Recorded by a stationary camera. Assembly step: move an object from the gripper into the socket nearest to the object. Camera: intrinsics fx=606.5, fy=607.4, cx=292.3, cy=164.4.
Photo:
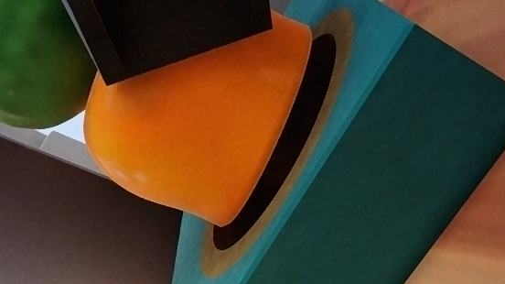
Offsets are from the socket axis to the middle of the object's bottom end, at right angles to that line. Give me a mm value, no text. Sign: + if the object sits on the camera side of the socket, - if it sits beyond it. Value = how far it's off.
2

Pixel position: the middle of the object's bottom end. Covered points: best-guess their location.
(265, 127)

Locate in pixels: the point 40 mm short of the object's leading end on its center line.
(35, 25)

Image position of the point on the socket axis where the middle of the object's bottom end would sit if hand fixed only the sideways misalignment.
(259, 134)

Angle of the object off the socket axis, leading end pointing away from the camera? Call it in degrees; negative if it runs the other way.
-5

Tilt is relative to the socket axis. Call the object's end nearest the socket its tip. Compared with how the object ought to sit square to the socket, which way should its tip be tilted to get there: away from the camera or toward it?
Away from the camera

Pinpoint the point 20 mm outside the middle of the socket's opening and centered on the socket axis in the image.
(165, 84)

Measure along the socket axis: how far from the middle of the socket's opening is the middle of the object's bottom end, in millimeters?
2 mm

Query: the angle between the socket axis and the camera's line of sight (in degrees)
77°

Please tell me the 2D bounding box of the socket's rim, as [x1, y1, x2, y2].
[213, 33, 336, 249]

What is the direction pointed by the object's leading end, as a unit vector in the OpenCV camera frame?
[0.90, 0.39, 0.20]

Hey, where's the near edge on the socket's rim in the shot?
(298, 156)

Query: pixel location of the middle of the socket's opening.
(269, 140)

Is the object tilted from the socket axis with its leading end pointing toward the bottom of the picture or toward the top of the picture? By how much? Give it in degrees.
Up, 4°
